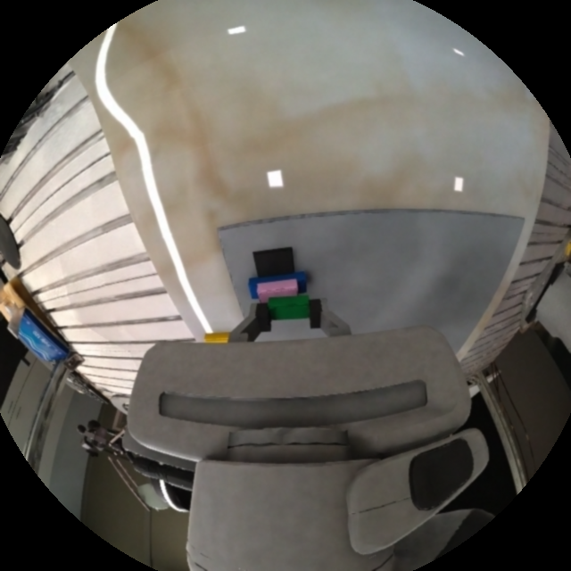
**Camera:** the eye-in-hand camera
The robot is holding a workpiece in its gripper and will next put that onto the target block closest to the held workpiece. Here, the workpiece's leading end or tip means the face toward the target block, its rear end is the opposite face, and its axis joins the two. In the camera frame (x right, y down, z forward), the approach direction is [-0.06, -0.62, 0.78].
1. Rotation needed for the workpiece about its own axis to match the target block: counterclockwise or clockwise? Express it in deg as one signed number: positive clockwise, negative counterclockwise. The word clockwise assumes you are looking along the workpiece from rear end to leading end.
-2

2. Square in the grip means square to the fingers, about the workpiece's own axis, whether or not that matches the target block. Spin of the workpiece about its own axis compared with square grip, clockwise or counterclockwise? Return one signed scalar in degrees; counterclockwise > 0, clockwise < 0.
-2

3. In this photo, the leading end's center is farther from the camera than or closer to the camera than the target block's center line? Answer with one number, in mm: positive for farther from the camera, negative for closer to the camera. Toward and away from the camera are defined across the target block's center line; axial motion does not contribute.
6

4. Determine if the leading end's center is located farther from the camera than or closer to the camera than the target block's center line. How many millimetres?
6 mm farther

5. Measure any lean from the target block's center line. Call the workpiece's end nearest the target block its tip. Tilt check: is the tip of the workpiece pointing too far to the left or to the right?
right

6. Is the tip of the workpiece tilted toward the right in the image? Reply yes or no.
yes

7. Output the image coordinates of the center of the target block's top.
[278, 297]

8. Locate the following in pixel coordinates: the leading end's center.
[289, 303]

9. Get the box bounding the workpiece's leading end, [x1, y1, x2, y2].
[268, 295, 308, 311]

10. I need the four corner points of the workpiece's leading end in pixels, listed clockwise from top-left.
[268, 297], [308, 295], [308, 309], [270, 311]

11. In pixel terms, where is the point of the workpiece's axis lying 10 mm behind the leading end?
[289, 312]

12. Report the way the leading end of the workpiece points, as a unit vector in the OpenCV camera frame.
[0.00, -0.61, 0.80]

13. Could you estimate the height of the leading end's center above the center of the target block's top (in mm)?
1

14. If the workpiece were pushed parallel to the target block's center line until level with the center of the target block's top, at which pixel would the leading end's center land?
[289, 302]

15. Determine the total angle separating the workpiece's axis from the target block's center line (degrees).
4
